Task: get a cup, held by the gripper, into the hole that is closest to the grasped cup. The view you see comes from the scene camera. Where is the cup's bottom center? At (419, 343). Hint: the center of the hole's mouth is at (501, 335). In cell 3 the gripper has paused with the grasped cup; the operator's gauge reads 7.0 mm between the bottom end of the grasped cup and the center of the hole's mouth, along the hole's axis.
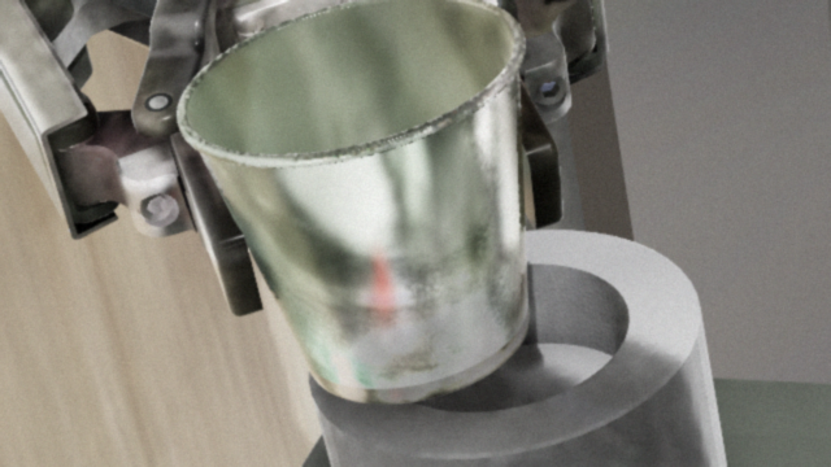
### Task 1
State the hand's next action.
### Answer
Tilt the cup's back end 2 deg towards the camera, pivoting on its bottom. Move the cup 17.1 mm right and 7.0 mm away from the camera. Then slide it straight in.
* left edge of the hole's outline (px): (376, 363)
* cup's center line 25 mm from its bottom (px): (393, 240)
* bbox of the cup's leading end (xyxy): [310, 284, 530, 408]
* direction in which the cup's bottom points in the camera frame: [0.21, 0.86, 0.47]
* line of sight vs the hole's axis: 57 deg
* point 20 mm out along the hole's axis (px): (484, 255)
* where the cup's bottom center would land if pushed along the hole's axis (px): (426, 371)
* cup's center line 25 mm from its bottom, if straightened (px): (395, 242)
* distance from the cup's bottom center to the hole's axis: 18.5 mm
